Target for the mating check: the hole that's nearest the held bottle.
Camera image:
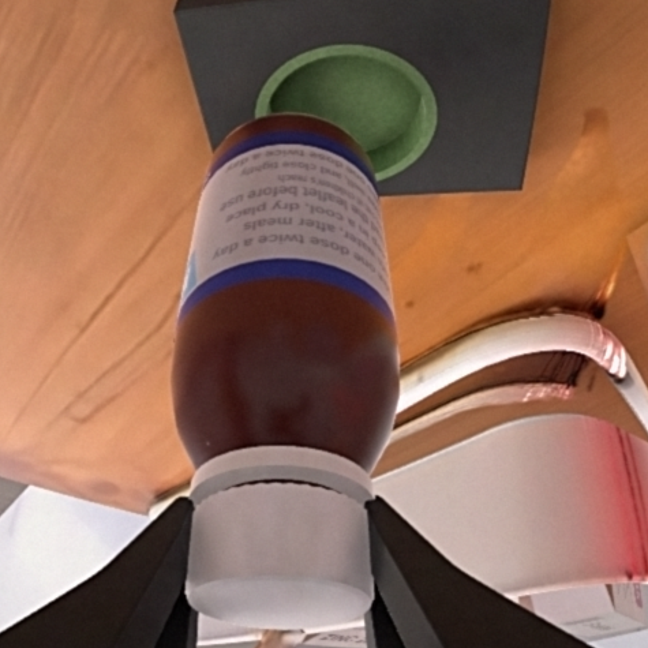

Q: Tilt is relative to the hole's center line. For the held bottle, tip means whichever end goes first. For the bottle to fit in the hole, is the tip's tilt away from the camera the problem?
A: Yes
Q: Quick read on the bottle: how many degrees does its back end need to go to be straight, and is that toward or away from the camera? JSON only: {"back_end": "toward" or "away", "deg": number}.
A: {"back_end": "away", "deg": 8}
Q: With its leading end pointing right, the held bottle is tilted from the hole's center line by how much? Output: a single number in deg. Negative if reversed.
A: -1
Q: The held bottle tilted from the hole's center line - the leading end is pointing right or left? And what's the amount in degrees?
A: left, 1°
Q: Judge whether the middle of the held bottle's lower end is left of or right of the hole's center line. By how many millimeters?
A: left, 15.9 mm
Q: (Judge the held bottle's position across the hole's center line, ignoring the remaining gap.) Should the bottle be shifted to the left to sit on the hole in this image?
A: No
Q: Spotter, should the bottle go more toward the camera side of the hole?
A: No
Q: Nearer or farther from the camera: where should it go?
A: farther
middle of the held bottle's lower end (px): x=290, y=179
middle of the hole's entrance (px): x=346, y=121
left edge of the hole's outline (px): x=266, y=121
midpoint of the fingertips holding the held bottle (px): x=279, y=522
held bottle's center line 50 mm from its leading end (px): x=286, y=318
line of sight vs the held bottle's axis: 36°
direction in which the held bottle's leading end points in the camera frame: [0.01, -0.72, 0.69]
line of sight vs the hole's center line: 39°
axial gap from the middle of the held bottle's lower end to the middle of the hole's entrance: 29.8 mm
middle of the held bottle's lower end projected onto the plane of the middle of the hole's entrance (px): x=293, y=110
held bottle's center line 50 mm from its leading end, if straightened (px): x=284, y=338
